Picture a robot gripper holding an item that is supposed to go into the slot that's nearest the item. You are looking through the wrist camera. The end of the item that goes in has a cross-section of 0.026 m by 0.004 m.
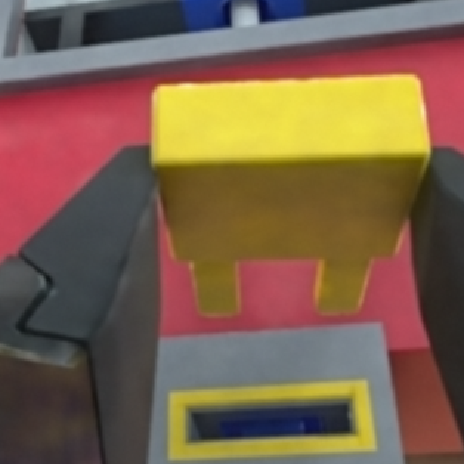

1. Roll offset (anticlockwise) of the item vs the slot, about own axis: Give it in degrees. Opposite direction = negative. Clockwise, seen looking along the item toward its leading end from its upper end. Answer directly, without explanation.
-1

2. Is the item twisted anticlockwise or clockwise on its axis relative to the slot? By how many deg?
1 degree clockwise

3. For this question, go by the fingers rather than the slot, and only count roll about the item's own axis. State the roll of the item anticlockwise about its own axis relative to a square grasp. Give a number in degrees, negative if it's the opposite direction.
-1

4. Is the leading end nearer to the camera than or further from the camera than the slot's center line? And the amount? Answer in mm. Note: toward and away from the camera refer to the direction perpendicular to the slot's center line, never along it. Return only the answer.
14.1 mm further

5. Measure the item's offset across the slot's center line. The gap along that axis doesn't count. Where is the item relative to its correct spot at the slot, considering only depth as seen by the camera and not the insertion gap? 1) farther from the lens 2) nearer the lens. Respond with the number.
1

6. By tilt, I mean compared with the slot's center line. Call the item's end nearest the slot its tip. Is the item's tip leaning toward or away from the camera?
It's leaning away from the camera.

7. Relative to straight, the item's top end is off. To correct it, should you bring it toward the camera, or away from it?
away
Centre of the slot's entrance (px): (268, 419)
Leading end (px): (276, 310)
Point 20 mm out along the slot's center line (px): (255, 368)

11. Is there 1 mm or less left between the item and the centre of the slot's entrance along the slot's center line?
No
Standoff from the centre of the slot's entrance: 10.8 mm
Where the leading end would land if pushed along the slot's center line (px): (282, 339)
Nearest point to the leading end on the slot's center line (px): (261, 393)
